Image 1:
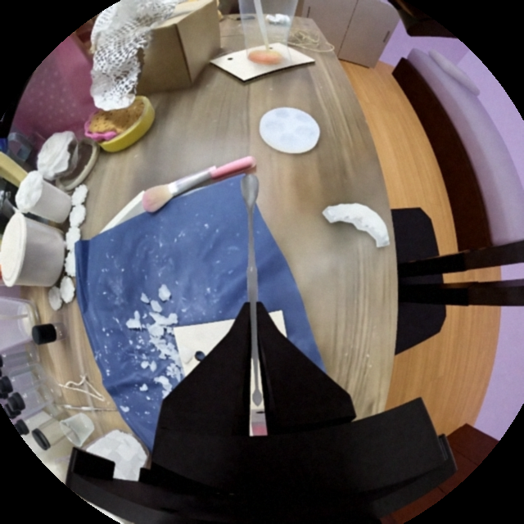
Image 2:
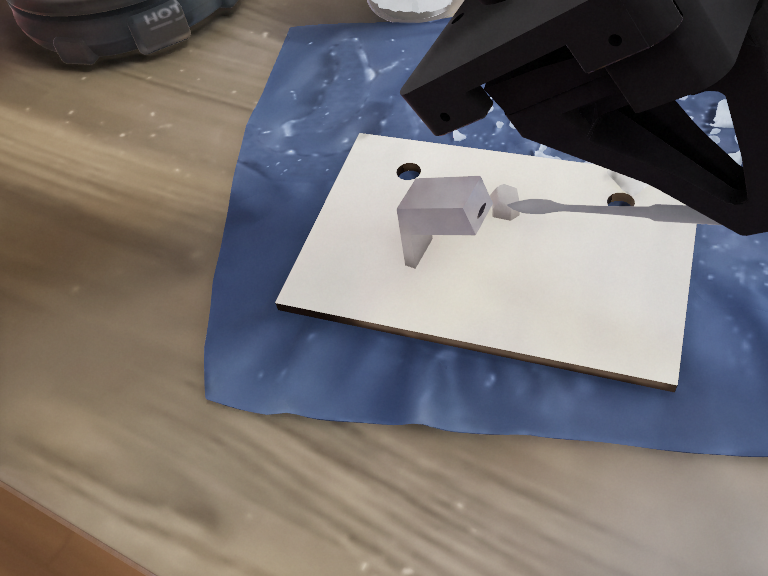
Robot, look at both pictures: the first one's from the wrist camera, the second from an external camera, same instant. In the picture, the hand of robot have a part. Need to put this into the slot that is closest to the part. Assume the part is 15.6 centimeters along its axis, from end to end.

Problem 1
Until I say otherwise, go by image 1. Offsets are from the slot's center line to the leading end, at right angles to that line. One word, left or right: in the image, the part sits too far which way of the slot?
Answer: left
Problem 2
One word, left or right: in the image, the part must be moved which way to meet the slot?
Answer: right
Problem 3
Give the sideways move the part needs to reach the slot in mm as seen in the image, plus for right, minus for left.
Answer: +2 mm
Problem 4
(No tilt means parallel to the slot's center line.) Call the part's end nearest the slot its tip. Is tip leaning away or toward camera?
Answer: toward
